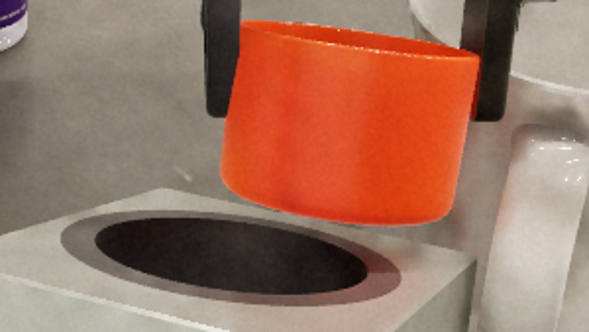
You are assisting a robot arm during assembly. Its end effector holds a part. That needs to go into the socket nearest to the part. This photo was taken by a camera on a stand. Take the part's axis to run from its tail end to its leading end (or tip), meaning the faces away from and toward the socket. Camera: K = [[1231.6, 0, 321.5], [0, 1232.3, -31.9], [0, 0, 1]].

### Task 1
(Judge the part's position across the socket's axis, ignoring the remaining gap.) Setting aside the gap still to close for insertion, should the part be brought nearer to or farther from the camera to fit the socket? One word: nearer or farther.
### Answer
nearer
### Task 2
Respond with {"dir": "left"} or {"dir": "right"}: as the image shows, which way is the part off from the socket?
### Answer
{"dir": "right"}
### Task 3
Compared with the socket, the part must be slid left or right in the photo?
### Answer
Left
